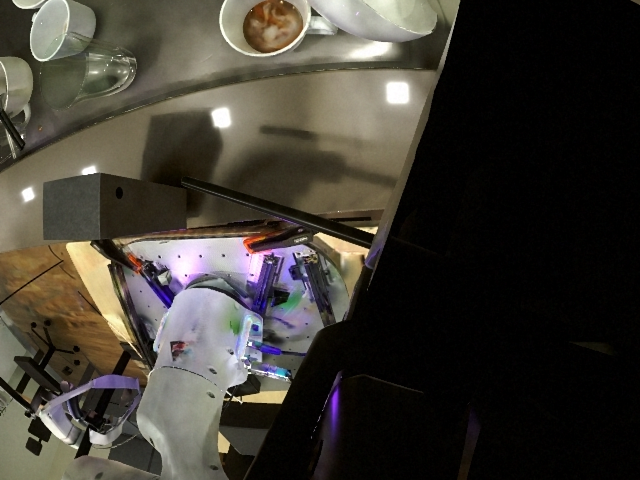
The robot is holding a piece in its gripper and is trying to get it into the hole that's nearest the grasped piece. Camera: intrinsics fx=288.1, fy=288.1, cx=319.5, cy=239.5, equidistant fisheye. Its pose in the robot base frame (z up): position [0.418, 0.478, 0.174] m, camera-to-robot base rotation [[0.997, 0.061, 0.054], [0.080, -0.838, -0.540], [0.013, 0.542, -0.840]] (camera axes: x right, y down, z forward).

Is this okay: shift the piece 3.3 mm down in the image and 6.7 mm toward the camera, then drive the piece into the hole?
No. Swing the piece's rear end 16 degrees up in the image and 13 degrees away from the camera, pivoting on its leading end. Then make that move, and slide it straight in.

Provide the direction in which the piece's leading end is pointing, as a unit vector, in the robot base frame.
[-0.95, 0.12, -0.30]

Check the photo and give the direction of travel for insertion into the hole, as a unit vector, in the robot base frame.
[-1.00, -0.07, 0.00]

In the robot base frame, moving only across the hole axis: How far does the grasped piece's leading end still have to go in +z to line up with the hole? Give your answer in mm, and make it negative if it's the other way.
+7.5
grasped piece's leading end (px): (183, 180)
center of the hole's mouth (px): (119, 192)
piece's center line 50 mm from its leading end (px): (286, 213)
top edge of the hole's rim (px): (119, 186)
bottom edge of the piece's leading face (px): (182, 185)
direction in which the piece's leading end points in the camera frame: [-0.94, -0.32, 0.13]
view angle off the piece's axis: 53 degrees
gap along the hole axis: 31.6 mm
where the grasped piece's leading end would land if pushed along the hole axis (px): (127, 185)
